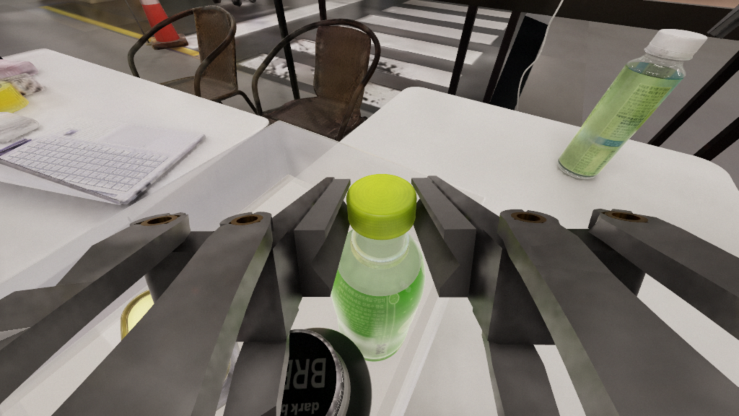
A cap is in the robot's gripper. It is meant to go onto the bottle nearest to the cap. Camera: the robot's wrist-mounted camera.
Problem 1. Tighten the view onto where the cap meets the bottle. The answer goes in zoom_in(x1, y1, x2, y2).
zoom_in(300, 170, 420, 290)
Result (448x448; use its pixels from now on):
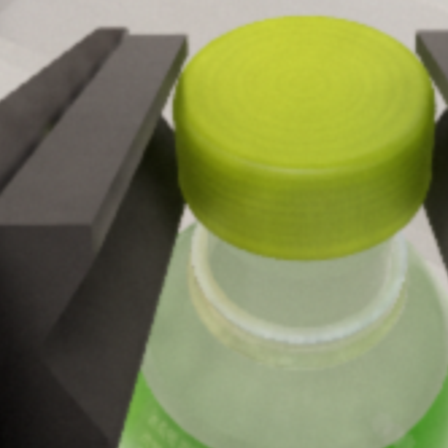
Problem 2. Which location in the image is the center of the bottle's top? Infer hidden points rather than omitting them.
[303, 197]
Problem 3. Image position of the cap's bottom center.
[303, 166]
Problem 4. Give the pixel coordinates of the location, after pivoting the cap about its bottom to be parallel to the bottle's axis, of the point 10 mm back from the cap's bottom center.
[308, 109]
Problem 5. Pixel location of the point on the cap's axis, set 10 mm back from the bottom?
[303, 103]
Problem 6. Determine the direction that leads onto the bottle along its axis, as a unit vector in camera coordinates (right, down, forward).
[-0.02, 0.67, 0.74]
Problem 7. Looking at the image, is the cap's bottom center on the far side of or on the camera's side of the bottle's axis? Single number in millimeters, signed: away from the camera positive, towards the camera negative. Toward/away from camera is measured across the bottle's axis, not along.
-3
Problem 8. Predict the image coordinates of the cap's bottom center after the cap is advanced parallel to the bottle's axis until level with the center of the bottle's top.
[299, 213]
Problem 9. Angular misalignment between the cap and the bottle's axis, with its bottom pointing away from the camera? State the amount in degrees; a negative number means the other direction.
-6
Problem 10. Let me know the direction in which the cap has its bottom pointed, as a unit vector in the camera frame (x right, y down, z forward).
[0.04, 0.74, 0.67]
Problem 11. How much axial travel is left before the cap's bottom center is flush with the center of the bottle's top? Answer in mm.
9 mm
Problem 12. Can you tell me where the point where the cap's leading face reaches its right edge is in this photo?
[430, 171]
